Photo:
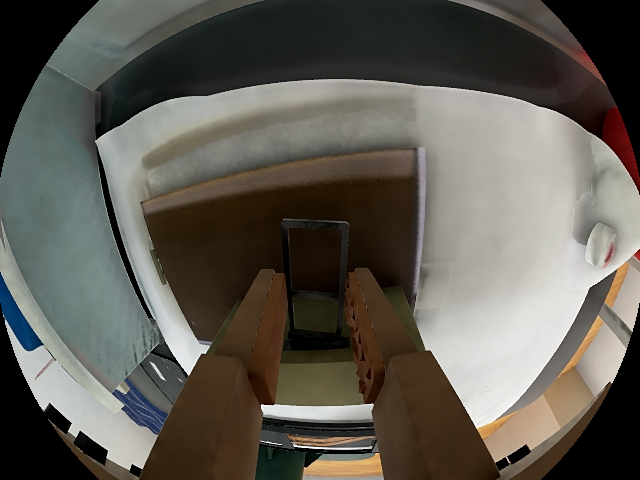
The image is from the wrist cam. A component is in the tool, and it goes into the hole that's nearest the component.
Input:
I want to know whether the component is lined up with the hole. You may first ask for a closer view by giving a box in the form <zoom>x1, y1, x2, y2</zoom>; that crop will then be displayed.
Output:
<zoom>230, 170, 430, 370</zoom>
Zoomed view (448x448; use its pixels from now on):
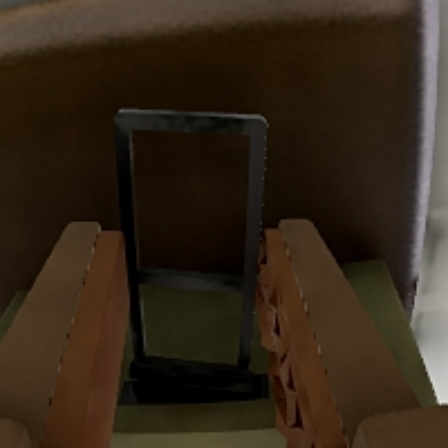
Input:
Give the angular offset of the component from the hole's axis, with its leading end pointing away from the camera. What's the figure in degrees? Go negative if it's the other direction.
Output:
4
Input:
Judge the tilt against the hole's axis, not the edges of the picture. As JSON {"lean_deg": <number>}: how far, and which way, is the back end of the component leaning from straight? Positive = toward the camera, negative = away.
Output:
{"lean_deg": 4}
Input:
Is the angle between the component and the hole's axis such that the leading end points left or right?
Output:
Left
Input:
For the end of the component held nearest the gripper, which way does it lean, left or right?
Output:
right
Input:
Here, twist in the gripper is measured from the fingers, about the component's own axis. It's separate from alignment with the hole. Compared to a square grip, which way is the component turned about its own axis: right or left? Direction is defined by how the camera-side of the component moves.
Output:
Left
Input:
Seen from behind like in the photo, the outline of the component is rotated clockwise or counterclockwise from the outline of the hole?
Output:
clockwise
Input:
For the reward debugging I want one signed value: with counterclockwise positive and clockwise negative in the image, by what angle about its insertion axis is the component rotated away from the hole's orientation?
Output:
-4°
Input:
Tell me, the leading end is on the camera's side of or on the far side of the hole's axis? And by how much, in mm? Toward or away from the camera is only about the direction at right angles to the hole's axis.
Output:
0 mm
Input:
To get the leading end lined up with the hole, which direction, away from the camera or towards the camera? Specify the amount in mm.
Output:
0 mm
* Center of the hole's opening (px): (192, 390)
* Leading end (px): (191, 381)
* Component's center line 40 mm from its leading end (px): (188, 135)
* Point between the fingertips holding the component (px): (190, 268)
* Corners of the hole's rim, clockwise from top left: (130, 381), (261, 375), (261, 398), (124, 403)
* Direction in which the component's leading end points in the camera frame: [0.00, 0.92, 0.39]
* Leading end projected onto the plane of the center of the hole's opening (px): (193, 391)
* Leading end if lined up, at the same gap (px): (190, 380)
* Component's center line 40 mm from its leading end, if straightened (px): (131, 137)
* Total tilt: 10 degrees
